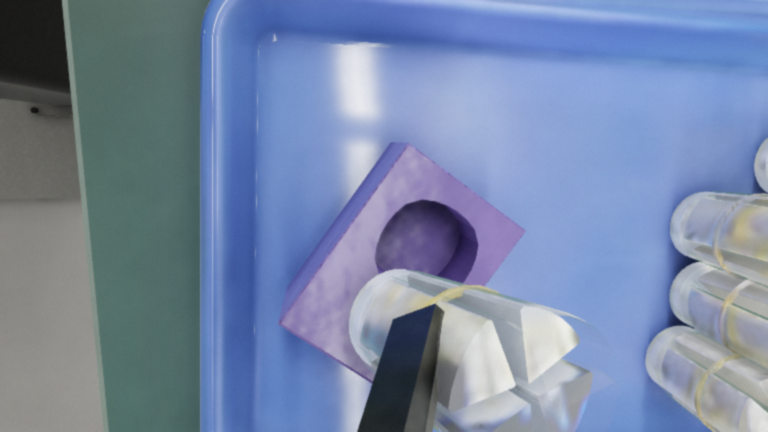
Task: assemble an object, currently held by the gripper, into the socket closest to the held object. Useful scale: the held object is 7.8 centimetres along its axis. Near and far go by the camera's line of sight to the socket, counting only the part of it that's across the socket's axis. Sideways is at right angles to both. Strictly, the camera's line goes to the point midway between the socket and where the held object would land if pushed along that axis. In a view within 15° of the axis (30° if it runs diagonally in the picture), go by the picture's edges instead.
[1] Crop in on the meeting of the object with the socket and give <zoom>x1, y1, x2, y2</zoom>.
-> <zoom>190, 32, 590, 432</zoom>
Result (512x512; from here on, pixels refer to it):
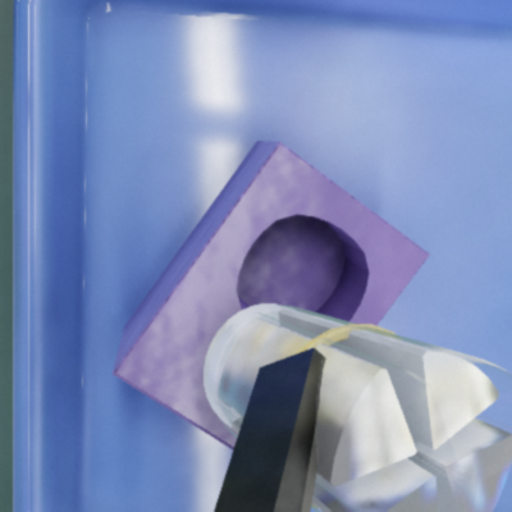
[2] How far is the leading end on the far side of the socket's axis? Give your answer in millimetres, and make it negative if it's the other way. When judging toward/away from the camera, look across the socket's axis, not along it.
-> 8.2
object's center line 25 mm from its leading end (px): [308, 392]
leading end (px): [261, 366]
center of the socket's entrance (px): [303, 281]
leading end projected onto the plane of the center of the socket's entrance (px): [251, 342]
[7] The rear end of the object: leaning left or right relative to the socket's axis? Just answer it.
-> right
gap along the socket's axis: 21.8 mm
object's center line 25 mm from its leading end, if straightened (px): [275, 401]
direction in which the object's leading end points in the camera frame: [-0.45, -0.08, 0.89]
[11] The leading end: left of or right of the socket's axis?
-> left
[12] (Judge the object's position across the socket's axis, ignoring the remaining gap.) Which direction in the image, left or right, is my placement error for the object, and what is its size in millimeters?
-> Left, 23.9 mm
